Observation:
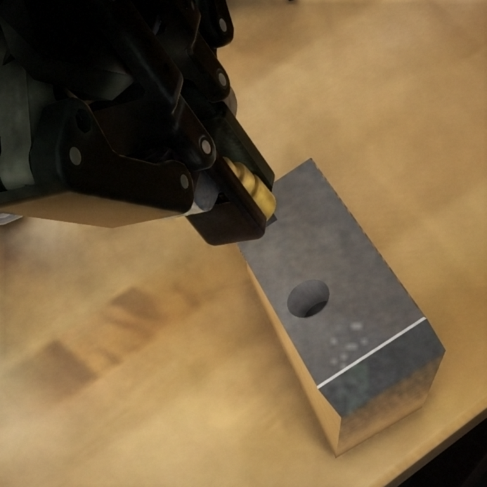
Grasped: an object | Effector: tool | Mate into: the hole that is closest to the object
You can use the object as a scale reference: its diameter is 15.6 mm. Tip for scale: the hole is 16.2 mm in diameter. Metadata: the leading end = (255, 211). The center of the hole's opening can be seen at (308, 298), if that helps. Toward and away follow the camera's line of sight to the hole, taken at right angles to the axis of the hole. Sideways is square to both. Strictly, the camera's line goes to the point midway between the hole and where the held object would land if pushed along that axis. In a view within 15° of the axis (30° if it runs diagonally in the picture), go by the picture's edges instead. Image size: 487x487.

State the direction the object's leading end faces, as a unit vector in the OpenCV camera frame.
[0.49, 0.55, 0.67]
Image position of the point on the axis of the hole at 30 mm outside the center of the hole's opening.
(273, 251)
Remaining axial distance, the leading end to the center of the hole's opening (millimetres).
46.3 mm
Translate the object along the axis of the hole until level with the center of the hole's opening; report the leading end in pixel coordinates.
(310, 287)
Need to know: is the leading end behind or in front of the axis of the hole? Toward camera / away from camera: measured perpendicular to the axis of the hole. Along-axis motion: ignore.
behind
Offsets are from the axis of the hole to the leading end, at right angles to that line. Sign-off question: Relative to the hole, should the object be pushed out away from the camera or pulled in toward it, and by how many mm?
In toward the camera, 3.6 mm
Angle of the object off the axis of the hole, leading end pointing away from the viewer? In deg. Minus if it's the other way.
-2
